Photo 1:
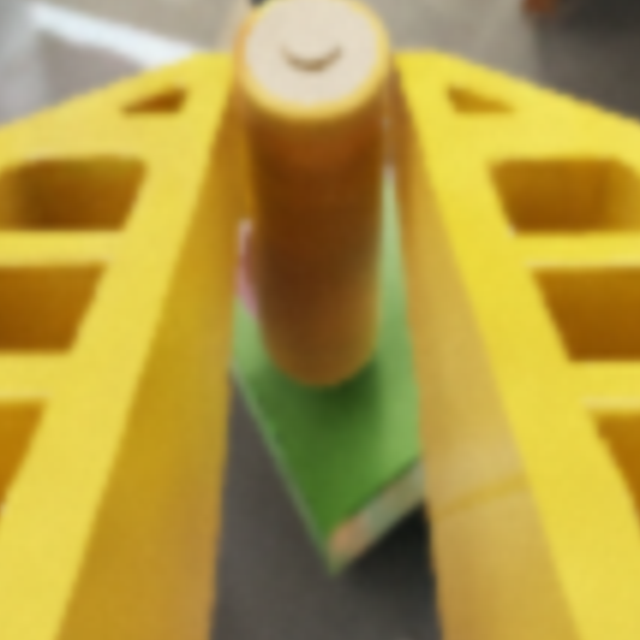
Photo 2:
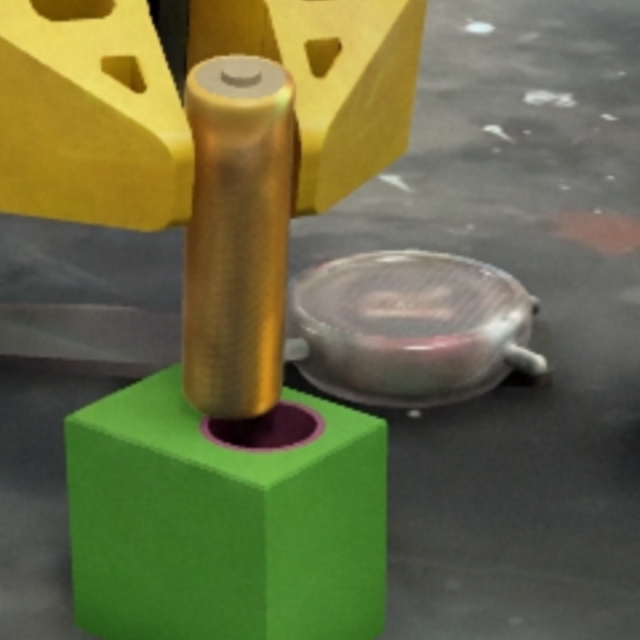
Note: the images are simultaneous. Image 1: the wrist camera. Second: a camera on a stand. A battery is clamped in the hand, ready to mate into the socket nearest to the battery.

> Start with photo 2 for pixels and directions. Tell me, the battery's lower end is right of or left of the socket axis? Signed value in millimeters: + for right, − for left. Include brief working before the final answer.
Leading end at (232, 393), socket at (262, 425)
Gap along the axis ≈ 2.0 mm
Pushed straight in, it lands at (232, 406)
Its miss has a component of 29.7 px left
Scale that way ≈ 7.16 px/mm
Offset = 29.7 / 7.16 = 4.1 mm
Answer: -4.1
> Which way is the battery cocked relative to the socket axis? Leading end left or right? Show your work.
Leading end at (232, 393)
50 mm back along its center line: (241, 71)
If it were straight, that would be at (225, 46)
The difference has a component of 15.6 px right
At about 7.69 px/mm, that's 15.6 / 7.69 = 2.0 mm
Its tail end leans asin(2.0 / 50) = 2° that way, so its leading end points left
Answer: left
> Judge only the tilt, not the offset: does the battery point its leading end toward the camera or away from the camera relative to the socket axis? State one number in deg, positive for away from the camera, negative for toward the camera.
10
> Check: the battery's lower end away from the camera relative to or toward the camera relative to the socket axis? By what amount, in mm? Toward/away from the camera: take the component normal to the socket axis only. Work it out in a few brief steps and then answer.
Photo 2: leading end at (232, 393), socket at (262, 425)
Photo 1: leading end at (319, 321), socket at (302, 257)
Let g be the gap along the axis, d the offset away from photo 2's camera, and s the offset to the right in photo 2
s ≈ -4.1 mm
In photo 2 it looks 4.5 mm out along the axis: 0.91 g + 0.42 d = 4.5
In photo 1 it looks -6.6 mm out along the axis: 0.31 g - 0.87 d + 0.39 s = -6.6
Solving: g = 2.0 mm, d = 6.4 mm
Answer: away, 6.4 mm
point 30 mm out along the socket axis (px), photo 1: (291, 155)
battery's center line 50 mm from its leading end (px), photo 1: (310, 38)
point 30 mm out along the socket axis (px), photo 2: (259, 221)
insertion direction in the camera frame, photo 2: [0.00, 0.89, 0.45]
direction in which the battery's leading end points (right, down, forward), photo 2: [-0.05, 0.80, 0.60]
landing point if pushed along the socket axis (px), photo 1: (319, 326)
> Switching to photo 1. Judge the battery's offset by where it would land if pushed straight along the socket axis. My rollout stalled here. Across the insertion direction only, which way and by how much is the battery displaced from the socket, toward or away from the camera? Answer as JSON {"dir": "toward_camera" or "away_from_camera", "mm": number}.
{"dir": "toward_camera", "mm": 7.6}
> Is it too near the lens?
Yes
